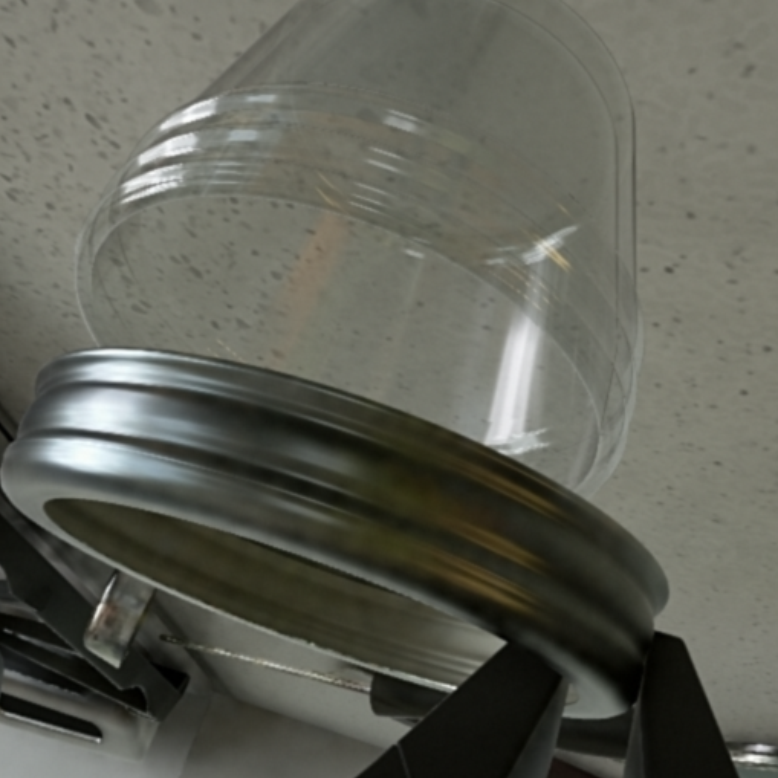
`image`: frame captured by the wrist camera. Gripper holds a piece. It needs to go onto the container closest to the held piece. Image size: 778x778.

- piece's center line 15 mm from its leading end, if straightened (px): (302, 605)
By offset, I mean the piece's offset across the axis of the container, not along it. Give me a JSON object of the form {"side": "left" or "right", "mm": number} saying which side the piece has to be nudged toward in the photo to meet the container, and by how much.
{"side": "left", "mm": 7.4}
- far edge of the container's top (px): (293, 497)
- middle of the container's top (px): (330, 393)
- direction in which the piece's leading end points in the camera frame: [0.31, -0.84, 0.43]
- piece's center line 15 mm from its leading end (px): (304, 609)
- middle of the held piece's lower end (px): (340, 505)
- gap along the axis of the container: 13.5 mm
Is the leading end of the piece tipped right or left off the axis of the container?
left
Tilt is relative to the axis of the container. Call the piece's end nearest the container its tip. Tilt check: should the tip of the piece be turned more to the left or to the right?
right
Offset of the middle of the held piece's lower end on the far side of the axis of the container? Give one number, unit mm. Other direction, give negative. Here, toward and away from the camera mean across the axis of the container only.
+4.6
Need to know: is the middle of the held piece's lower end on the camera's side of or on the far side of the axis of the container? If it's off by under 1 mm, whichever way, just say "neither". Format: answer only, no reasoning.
far side
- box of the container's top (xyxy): [70, 182, 617, 535]
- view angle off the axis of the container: 61°
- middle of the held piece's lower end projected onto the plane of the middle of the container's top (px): (371, 426)
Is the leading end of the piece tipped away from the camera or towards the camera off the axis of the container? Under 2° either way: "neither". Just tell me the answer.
towards
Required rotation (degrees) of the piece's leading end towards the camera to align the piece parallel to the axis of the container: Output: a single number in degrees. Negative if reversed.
-9
